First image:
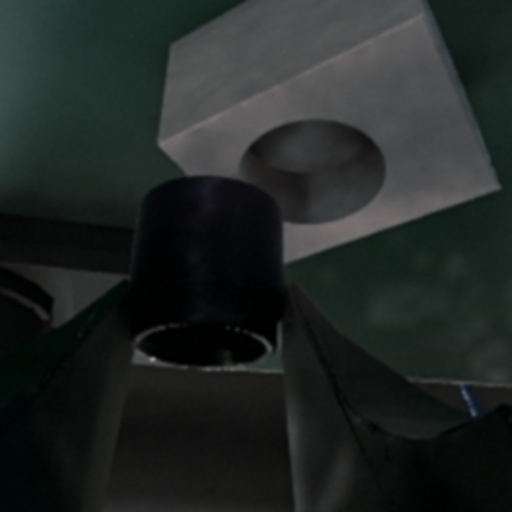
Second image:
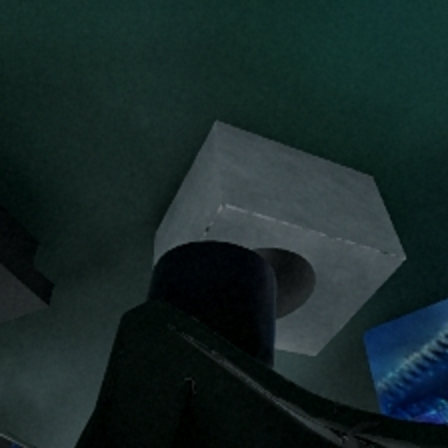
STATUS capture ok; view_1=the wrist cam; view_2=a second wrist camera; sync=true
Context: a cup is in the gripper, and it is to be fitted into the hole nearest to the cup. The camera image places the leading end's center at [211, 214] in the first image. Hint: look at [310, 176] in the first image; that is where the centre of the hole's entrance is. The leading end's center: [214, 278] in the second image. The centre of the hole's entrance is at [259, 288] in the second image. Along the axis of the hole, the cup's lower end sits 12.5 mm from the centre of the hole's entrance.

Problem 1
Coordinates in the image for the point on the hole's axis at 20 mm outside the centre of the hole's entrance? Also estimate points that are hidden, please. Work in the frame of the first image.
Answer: [316, 234]
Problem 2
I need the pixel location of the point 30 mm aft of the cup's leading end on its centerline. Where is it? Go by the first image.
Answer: [206, 324]
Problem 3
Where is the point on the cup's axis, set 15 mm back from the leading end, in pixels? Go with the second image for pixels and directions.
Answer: [208, 323]
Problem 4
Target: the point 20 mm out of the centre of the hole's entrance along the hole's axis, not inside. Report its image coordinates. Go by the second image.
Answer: [266, 338]
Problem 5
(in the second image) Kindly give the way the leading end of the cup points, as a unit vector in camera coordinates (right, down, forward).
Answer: [0.04, -0.68, 0.73]
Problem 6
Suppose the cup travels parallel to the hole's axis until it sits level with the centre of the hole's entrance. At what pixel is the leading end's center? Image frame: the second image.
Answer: [213, 247]
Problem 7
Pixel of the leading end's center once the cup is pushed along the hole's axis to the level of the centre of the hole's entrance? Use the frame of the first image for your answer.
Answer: [212, 179]
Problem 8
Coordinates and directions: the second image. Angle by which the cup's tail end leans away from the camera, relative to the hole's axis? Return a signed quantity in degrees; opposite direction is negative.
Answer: +4
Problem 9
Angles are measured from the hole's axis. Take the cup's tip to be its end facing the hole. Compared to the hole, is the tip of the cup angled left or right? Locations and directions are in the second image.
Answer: Right.
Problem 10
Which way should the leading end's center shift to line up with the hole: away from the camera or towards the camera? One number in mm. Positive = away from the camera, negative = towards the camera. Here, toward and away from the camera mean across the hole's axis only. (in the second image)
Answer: +23
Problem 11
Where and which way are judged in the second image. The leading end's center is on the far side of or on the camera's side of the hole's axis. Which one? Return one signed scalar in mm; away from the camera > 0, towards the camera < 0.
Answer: -23
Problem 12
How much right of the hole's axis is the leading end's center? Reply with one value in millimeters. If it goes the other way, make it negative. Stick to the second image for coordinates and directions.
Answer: -14
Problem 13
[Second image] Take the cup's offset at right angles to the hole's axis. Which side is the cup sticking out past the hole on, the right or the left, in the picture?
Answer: left
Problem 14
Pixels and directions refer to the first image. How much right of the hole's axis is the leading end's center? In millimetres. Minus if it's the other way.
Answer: -27
